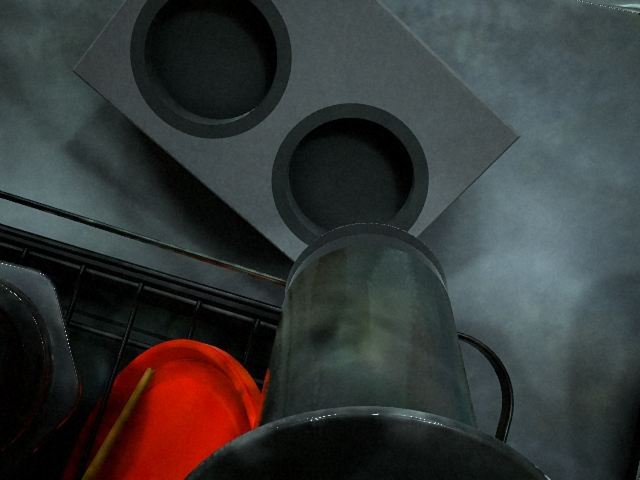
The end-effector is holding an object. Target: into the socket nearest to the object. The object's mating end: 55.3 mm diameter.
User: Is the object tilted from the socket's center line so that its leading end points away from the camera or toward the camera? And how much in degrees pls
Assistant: toward, 4°
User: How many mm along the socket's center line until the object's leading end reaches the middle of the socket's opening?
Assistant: Hard to tell from nearly end-on: probably 71 to 103 mm. A look from the side would settle it.
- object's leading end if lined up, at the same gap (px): (341, 238)
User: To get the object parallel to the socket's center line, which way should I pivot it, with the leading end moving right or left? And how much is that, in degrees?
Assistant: right, 1°
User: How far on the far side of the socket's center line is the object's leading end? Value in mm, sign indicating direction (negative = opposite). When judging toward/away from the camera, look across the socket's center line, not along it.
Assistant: 20.4
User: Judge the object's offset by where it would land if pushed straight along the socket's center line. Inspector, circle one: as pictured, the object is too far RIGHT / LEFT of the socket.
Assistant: Right
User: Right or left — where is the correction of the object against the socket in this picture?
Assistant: Left
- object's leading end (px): (365, 297)
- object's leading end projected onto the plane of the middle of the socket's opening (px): (368, 229)
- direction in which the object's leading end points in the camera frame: [0.06, -0.38, 0.92]
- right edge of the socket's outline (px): (414, 187)
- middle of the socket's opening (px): (349, 182)
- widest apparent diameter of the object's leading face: 162 px
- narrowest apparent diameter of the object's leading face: 144 px
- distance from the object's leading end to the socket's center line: 22.5 mm
